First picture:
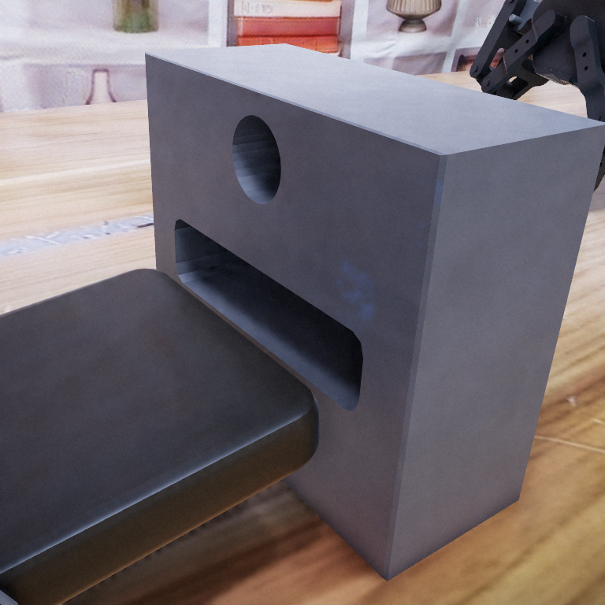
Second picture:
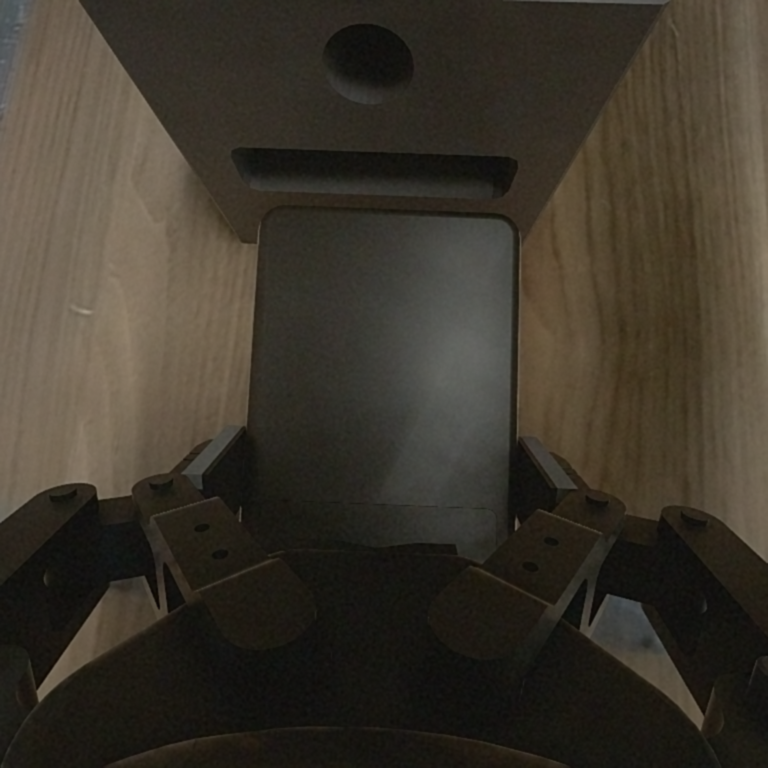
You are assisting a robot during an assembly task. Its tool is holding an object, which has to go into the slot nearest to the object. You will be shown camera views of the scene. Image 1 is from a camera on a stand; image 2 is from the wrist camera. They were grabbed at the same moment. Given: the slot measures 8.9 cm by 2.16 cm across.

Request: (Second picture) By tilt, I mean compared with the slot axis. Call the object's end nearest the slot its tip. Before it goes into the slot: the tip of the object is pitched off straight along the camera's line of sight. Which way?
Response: Toward the lens
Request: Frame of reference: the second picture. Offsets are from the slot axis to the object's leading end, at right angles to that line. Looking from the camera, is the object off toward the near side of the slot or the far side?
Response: Far side
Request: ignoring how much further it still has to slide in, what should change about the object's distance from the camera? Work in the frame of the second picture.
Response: make it closer
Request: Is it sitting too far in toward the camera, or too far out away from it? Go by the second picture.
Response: Too far out away from it
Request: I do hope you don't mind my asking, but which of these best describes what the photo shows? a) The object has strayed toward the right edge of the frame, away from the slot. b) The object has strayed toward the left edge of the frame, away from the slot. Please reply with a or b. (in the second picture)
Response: a
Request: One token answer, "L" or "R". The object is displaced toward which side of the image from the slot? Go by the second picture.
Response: R
